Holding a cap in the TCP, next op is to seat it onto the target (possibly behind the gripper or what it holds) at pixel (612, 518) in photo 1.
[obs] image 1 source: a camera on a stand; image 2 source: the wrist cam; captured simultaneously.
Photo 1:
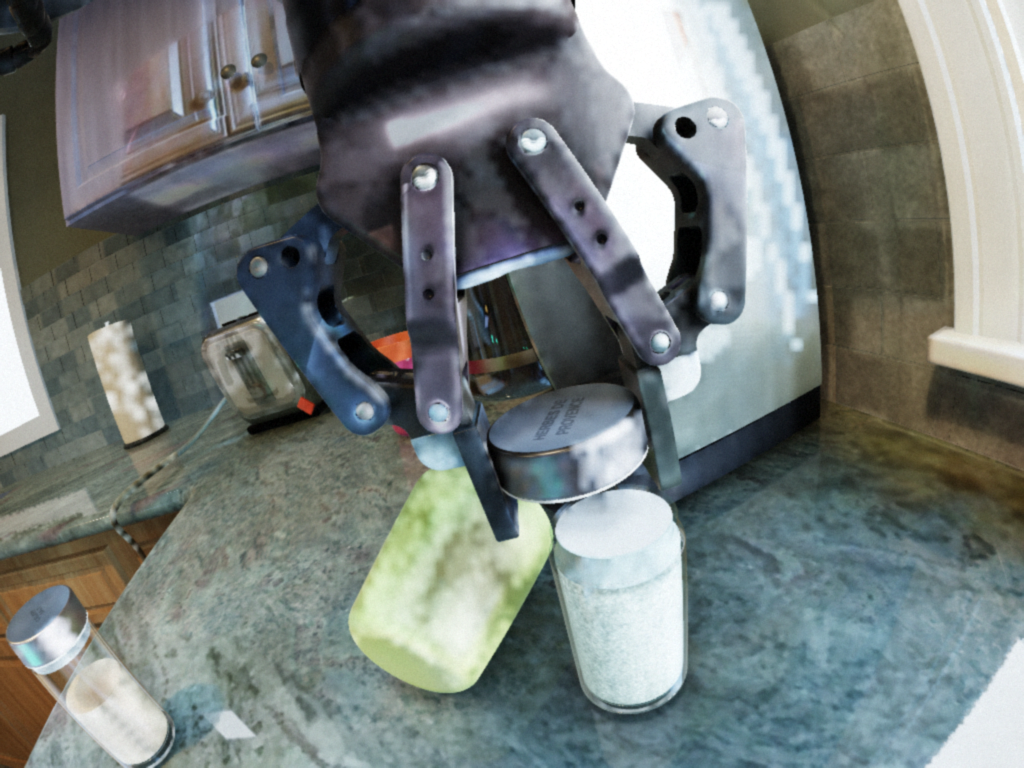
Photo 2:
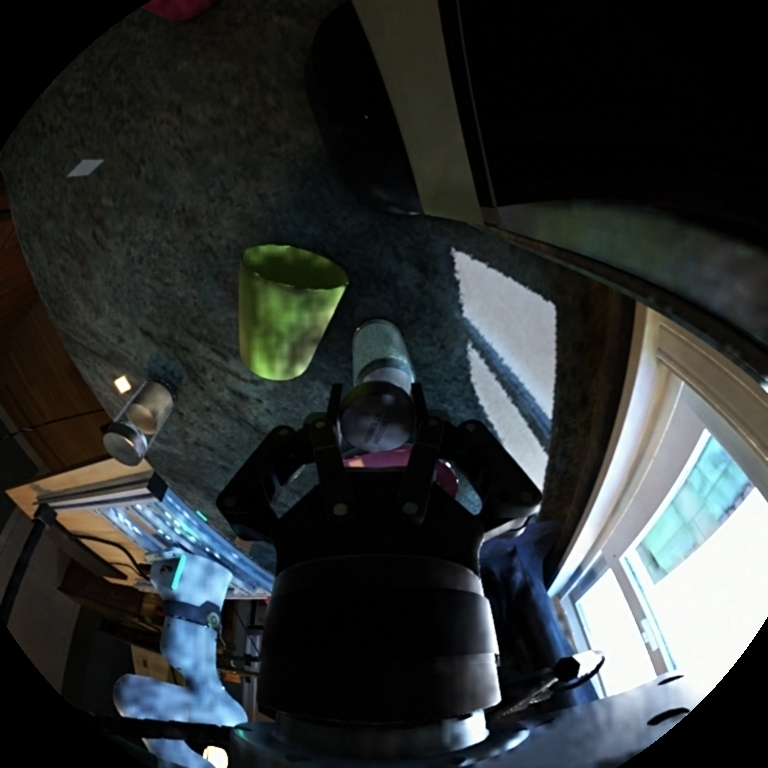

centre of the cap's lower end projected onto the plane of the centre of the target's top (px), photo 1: (585, 520)
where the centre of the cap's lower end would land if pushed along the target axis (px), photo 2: (374, 390)
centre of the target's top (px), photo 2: (386, 391)
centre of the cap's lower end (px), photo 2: (376, 410)
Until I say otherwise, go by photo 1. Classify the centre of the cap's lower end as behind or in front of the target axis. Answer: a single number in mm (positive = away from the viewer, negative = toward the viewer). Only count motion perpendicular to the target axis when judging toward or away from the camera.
1
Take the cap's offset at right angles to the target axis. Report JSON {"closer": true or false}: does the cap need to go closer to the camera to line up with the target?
{"closer": true}
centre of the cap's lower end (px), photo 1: (572, 458)
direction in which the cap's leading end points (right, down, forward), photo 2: [-0.04, -0.55, 0.83]
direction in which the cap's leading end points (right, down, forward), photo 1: [0.28, 0.92, 0.28]
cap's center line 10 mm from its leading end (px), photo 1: (564, 428)
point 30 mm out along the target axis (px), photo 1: (598, 431)
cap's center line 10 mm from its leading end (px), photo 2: (377, 421)
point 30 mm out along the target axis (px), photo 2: (392, 420)
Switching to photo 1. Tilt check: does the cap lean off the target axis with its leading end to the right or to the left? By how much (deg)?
right, 3.2 degrees
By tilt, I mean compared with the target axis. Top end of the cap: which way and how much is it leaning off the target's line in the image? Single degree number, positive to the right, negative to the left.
-3.2°
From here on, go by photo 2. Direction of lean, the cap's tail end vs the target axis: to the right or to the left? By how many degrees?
left, 3.2 degrees
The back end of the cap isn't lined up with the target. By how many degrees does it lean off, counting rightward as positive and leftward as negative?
-3.2°
